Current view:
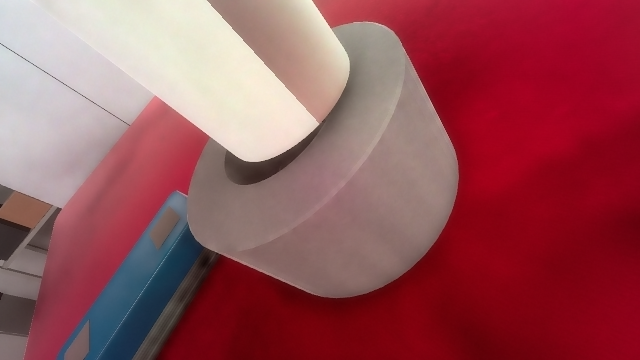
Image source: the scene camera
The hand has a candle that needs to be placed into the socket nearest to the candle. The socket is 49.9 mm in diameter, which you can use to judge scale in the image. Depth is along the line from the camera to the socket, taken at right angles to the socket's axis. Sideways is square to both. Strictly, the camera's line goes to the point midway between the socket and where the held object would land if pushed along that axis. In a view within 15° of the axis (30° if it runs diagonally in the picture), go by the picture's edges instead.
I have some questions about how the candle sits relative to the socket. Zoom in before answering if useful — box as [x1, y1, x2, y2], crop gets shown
[160, 0, 420, 260]
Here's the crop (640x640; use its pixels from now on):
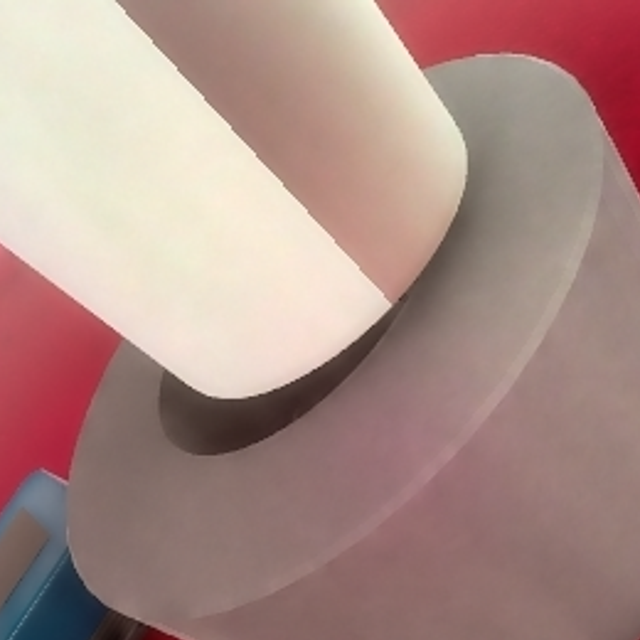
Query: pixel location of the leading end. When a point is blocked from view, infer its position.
(317, 257)
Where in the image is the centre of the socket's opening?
(283, 299)
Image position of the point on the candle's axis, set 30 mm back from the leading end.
(139, 68)
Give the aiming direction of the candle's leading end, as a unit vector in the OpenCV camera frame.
[0.59, 0.53, 0.61]
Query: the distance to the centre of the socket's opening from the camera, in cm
10.2 cm
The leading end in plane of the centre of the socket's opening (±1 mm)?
yes
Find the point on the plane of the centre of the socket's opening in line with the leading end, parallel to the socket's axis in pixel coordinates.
(321, 261)
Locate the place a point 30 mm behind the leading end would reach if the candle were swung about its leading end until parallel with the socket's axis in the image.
(138, 71)
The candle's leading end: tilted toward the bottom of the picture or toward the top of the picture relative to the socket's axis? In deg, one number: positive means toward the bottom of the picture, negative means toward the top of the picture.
1
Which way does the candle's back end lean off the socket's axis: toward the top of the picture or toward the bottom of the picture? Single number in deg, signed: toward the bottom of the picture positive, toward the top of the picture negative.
-1
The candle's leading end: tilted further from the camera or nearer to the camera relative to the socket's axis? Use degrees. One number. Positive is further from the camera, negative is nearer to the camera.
-1
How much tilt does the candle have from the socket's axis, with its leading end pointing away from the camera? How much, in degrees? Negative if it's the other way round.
-1
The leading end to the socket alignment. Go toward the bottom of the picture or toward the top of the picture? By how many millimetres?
down, 7 mm
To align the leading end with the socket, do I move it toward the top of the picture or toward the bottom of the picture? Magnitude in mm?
down, 7 mm
